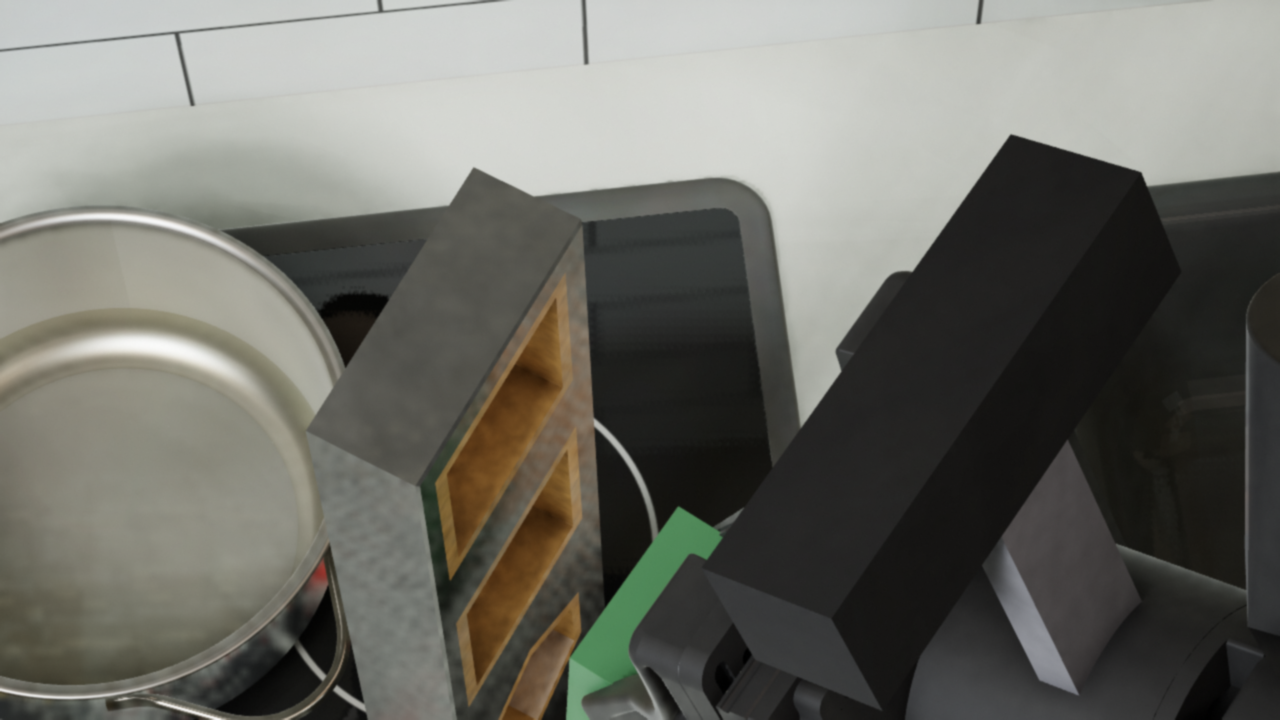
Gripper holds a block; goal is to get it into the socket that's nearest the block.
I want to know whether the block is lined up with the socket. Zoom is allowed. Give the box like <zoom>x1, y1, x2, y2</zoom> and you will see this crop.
<zoom>390, 290, 820, 720</zoom>
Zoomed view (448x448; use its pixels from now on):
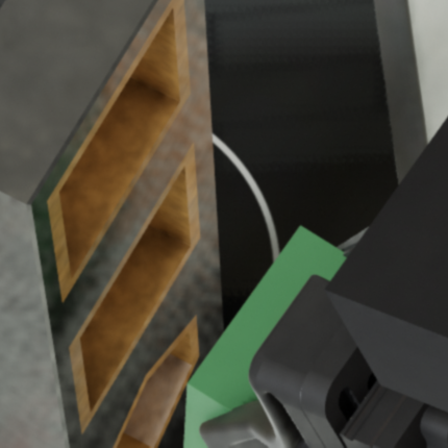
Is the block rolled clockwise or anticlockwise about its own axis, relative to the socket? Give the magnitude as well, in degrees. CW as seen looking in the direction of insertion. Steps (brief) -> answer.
Across its leading end, its midline runs from [184, 418] to [296, 262]
Matched to the socket, that would run from [184, 419] to [296, 262]
So it's rolled about 1° clockwise
Final answer: clockwise, 1°
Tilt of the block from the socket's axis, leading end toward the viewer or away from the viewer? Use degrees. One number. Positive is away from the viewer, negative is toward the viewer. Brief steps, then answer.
Leading end at [240, 340]
10 mm back along its center line: [285, 368]
If it were straight, that would be at [287, 363]
The difference has a component of 0.2 px away from the viewer
At about 0.96 px/mm, that's 0.2 / 0.96 = 0.2 mm
Its tail end leans asin(0.2 / 10) = 1° that way, so its leading end points toward the viewer
Final answer: -1
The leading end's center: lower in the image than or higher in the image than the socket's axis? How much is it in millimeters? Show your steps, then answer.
Leading end at [240, 340], socket at [137, 290]
Gap along the axis ≈ 22.9 mm
Pushed straight in, it lands at [134, 286]
Its miss has a component of 2.7 px toward the top of the picture
Scale that way ≈ 5.28 px/mm
Offset = 2.7 / 5.28 = 0.5 mm
Final answer: higher, 0.5 mm
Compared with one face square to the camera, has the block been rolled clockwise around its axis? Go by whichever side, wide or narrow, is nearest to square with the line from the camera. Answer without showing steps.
yes
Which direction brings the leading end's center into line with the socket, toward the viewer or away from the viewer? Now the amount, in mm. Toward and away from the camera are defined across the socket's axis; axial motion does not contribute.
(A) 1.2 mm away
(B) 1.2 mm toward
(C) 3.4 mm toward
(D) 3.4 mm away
D
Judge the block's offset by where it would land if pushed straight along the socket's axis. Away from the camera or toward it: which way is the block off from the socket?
toward
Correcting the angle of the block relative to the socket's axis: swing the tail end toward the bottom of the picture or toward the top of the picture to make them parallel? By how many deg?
up, 5°
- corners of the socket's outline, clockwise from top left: [184, 165], [190, 245], [90, 412], [79, 338]
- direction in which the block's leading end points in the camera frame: [-0.83, -0.51, 0.20]
